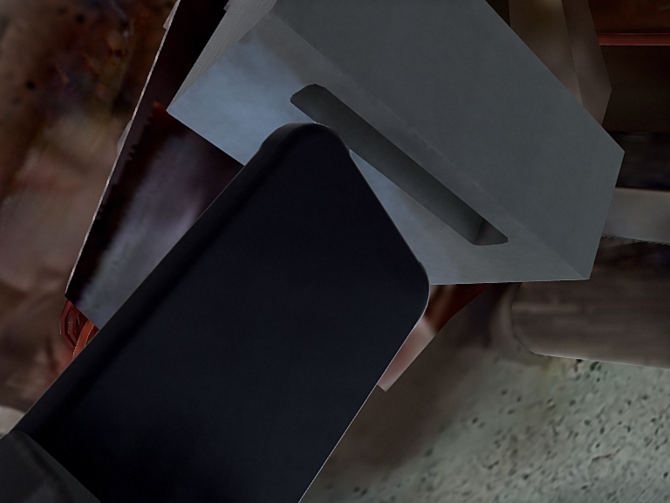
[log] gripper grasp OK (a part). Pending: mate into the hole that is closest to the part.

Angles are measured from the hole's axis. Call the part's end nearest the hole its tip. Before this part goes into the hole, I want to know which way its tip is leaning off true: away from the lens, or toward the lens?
Away from the lens
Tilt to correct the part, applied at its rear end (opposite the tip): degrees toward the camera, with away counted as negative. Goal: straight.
-2°
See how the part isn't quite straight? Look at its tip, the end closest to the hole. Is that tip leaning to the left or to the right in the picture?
Right
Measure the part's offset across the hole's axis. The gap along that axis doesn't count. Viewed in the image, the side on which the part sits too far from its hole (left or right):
Left
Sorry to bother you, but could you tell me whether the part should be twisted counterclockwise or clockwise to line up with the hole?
Counterclockwise
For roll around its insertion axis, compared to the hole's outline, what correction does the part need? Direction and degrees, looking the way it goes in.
Counterclockwise 16°
